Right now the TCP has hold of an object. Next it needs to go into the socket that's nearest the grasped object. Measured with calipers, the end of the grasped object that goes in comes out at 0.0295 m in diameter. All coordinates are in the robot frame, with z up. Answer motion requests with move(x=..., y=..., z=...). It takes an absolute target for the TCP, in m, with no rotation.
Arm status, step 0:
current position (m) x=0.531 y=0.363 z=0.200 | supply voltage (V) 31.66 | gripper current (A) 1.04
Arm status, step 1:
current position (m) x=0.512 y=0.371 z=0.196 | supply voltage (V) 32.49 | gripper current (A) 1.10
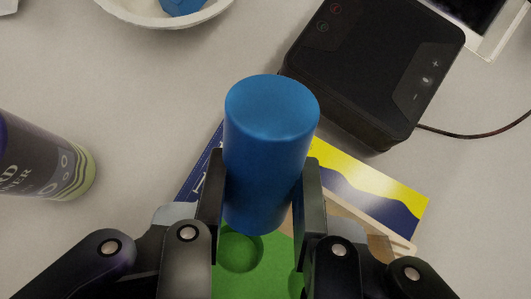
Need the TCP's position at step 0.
x=0.531 y=0.363 z=0.200
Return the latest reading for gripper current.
1.10 A
